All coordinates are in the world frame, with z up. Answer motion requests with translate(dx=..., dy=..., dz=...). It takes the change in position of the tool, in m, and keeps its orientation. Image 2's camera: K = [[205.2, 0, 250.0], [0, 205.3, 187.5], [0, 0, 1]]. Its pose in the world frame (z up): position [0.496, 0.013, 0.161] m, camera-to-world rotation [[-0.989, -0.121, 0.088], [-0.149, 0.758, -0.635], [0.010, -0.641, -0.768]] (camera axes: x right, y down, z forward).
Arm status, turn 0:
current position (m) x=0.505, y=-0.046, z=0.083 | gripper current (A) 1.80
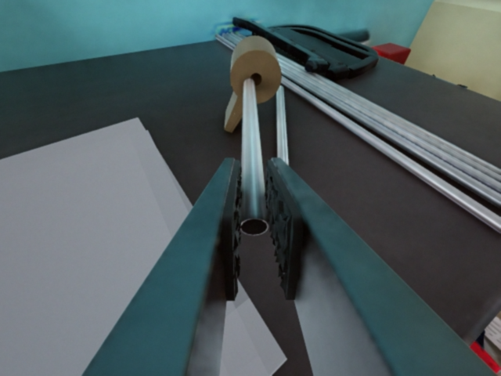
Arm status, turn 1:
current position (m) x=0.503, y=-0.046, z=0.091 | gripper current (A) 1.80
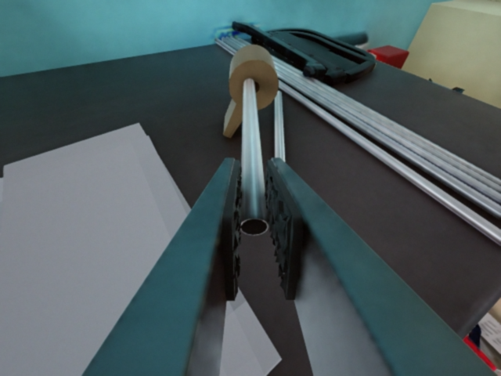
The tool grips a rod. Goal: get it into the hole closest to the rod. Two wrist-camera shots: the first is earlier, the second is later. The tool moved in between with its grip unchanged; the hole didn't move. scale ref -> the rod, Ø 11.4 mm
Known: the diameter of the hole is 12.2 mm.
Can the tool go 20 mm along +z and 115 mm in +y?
translate(dx=0.000, dy=0.115, dz=0.020)
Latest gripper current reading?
1.80 A
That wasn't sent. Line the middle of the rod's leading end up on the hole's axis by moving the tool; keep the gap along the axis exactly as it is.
translate(dx=-0.005, dy=-0.001, dz=-0.005)
